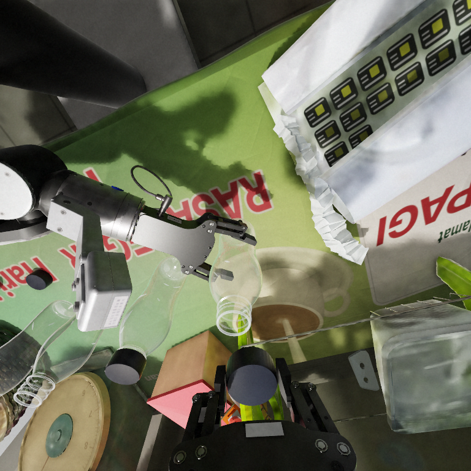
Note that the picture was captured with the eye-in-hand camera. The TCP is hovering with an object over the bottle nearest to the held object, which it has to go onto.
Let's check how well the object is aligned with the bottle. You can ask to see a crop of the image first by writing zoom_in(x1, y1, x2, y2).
zoom_in(140, 280, 290, 430)
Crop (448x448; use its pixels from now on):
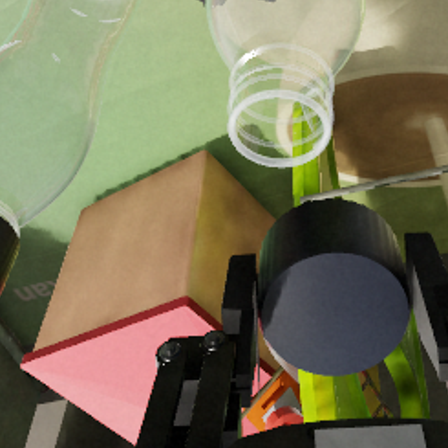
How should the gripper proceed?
Tilt the object's tail end 2 degrees to the left and 14 degrees away from the viewer, pivoting on its leading end. Shift the object 15 mm to the left and 15 mm toward the viewer. Then slide it straight on.
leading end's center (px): (329, 259)
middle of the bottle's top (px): (279, 132)
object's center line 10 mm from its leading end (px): (332, 289)
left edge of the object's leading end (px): (258, 261)
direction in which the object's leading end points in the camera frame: [-0.02, -0.20, 0.98]
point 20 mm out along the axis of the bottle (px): (277, 188)
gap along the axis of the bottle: 31 mm
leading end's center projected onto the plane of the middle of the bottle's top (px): (325, 166)
